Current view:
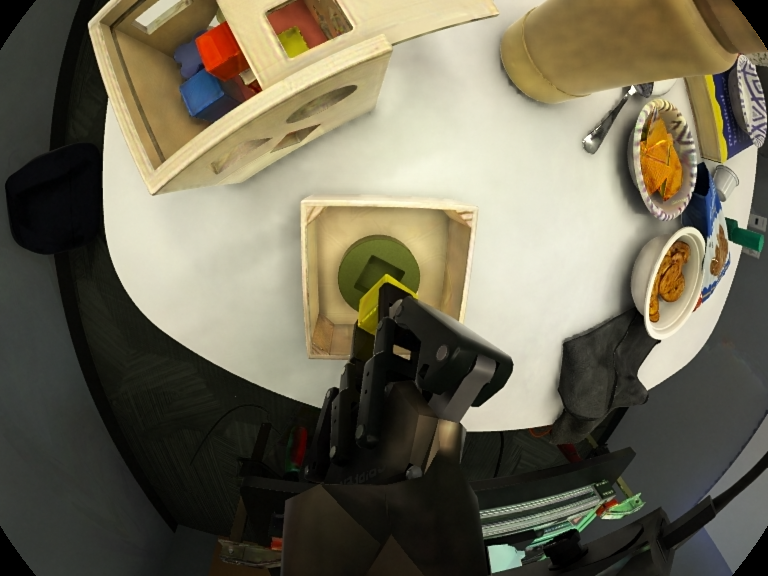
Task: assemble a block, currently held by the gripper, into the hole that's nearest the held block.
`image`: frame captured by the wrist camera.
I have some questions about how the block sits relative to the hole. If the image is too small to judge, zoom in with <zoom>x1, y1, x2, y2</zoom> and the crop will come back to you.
<zoom>320, 220, 470, 370</zoom>
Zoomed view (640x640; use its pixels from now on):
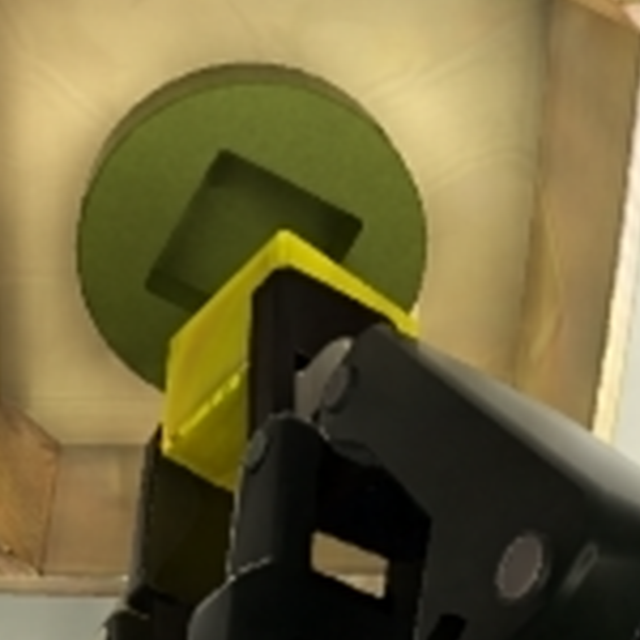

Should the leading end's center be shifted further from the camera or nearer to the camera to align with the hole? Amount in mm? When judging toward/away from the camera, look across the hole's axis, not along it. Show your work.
Leading end at [293, 331], hole at [253, 254]
Gap along the axis ≈ 55.2 mm
Pushed straight in, it lands at [267, 228]
Its miss has a component of 23.0 px nearer to the camera
Scale that way ≈ 4.59 px/mm
Offset = 23.0 / 4.59 = 5.0 mm
Answer: further, 5.0 mm

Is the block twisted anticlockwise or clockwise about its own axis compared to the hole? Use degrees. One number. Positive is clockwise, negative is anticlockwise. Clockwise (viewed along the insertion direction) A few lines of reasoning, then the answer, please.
Across its leading end, its midline runs from [223, 284] to [359, 376]
Matched to the hole, that would run from [214, 295] to [369, 366]
So it's rolled about 10° clockwise
Answer: 10

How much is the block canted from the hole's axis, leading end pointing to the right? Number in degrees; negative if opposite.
7

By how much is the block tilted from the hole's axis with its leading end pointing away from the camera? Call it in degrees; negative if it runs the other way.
-13

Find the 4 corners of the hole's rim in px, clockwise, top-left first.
[221, 145], [366, 222], [283, 358], [140, 287]

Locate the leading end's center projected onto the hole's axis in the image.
[276, 363]
